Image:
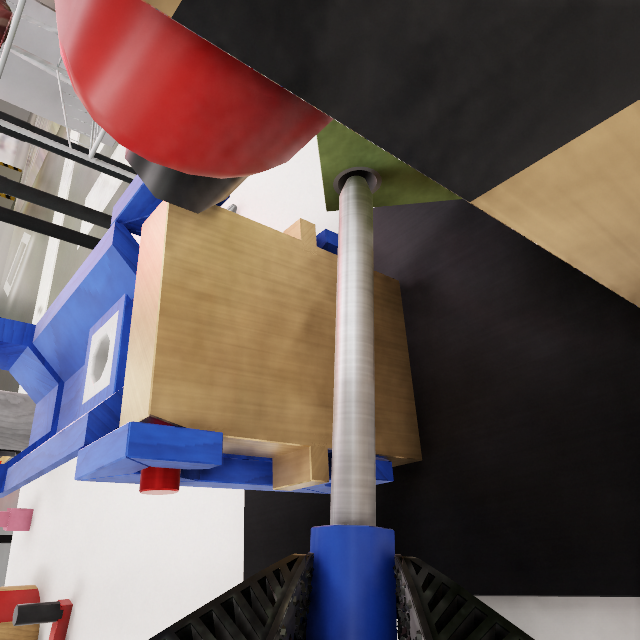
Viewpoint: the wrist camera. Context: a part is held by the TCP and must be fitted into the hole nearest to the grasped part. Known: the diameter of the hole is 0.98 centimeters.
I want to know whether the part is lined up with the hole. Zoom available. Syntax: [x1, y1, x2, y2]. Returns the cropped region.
[270, 130, 440, 300]
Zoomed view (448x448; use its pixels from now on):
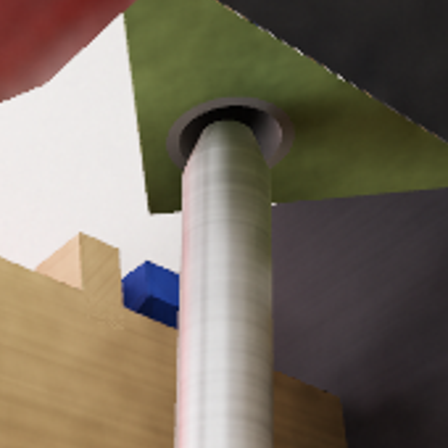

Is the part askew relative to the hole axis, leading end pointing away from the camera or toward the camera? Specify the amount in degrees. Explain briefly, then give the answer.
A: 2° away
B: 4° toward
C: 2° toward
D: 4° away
If it were straight, the part would be seen about 51° from end-on
It's seen about 47° from end-on
Its rear end leans 51 - 47 = 4° toward the camera, so its leading end points away from the camera
So: D

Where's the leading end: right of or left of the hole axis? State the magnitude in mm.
Left, 0.3 mm

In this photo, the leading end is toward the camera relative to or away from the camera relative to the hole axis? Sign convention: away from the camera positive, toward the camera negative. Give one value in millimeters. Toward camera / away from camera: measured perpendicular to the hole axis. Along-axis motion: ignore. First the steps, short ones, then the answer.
Leading end at (227, 137), hole at (230, 140)
Gap along the axis ≈ 2.7 mm
Pushed straight in, it lands at (224, 114)
Its miss has a component of 26.9 px toward the camera
Scale that way ≈ 6.96 px/mm
Offset = 26.9 / 6.96 = 3.9 mm
So: -3.9

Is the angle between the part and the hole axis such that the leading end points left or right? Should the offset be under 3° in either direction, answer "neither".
Right

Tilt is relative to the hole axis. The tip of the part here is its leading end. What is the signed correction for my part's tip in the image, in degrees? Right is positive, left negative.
-5°
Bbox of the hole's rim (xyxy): [179, 105, 281, 173]
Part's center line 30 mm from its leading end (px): (224, 413)
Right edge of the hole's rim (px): (281, 134)
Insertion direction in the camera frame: [-0.05, -0.91, 0.42]
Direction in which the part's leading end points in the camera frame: [0.04, -0.88, 0.47]
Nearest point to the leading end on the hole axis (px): (232, 163)
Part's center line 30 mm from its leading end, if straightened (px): (254, 423)
